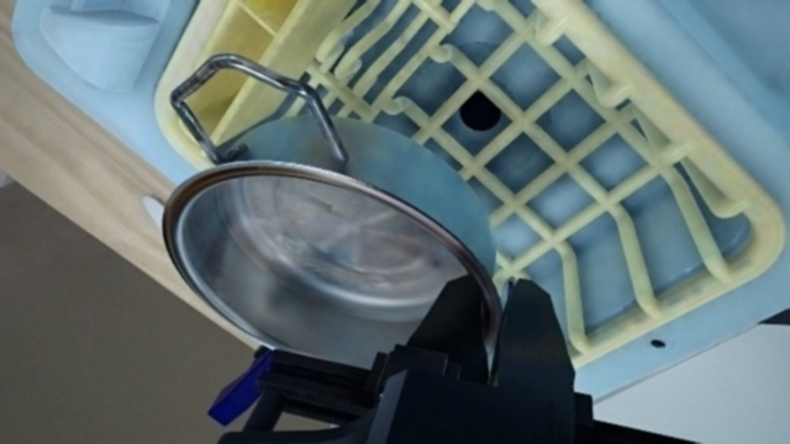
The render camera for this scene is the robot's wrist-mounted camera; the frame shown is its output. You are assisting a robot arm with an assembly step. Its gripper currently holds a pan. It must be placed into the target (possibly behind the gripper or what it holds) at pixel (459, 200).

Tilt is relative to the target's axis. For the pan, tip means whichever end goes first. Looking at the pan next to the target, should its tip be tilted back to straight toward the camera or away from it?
Its tip should be tilted back away from the camera.
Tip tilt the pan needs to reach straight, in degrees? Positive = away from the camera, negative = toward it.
+14°
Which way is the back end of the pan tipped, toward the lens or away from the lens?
Away from the lens
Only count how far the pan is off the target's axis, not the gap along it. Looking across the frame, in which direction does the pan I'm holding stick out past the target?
To the left.
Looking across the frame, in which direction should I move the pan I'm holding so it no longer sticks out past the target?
To the right.
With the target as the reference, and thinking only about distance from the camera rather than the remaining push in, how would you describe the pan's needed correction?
Closer to the camera
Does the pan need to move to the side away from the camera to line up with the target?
No
